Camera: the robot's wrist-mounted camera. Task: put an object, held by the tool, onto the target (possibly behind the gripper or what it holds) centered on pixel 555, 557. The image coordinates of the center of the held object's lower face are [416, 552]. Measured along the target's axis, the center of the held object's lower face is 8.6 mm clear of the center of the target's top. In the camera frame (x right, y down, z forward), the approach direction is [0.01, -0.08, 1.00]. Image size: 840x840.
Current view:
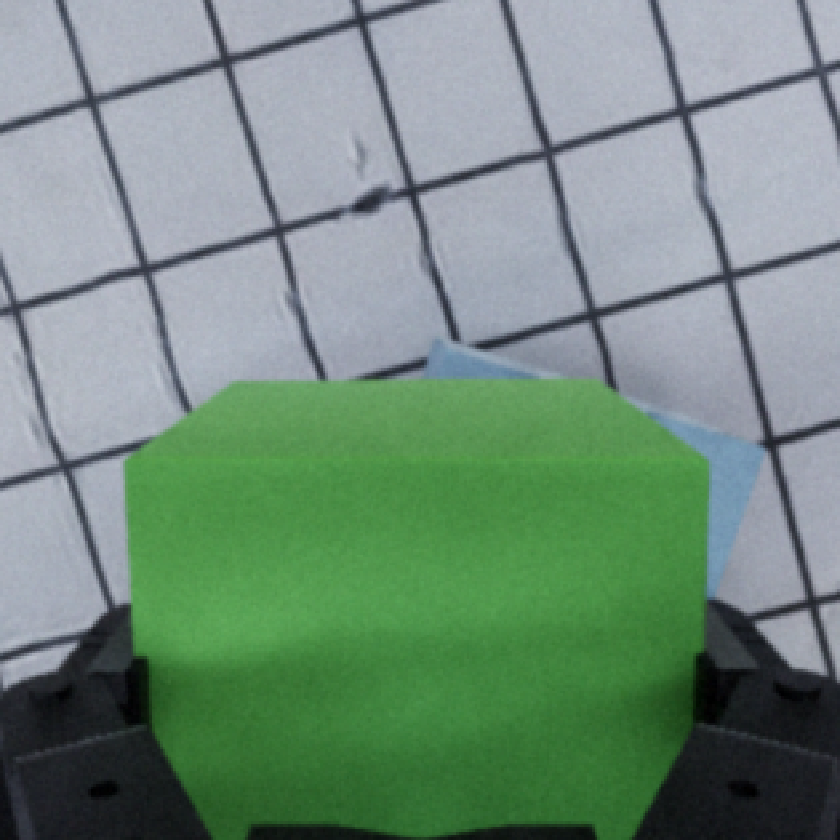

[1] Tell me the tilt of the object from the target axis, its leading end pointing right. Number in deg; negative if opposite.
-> 2
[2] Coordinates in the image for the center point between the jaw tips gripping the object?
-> [418, 627]
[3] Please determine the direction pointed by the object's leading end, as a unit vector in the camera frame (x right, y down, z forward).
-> [0.03, -0.13, 0.99]
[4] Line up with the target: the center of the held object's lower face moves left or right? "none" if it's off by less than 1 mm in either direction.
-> right
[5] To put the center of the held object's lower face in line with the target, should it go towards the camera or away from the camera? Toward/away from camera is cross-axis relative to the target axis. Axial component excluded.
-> away
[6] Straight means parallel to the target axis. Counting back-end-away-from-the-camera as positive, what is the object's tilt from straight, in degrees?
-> 3 degrees
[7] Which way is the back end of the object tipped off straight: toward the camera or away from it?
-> The back end is tipped away from the camera.
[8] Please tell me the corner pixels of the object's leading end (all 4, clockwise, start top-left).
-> [231, 380], [598, 376], [593, 717], [244, 717]
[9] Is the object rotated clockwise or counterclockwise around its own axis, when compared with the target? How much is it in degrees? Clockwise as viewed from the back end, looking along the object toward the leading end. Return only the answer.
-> counterclockwise, 18 deg
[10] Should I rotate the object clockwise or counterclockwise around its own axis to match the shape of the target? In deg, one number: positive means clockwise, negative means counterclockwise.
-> 18
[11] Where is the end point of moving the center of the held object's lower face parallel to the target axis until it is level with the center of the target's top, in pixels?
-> [415, 541]
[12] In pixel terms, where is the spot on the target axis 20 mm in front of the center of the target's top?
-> [572, 586]
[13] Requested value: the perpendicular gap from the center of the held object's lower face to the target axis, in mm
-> 29.4 mm
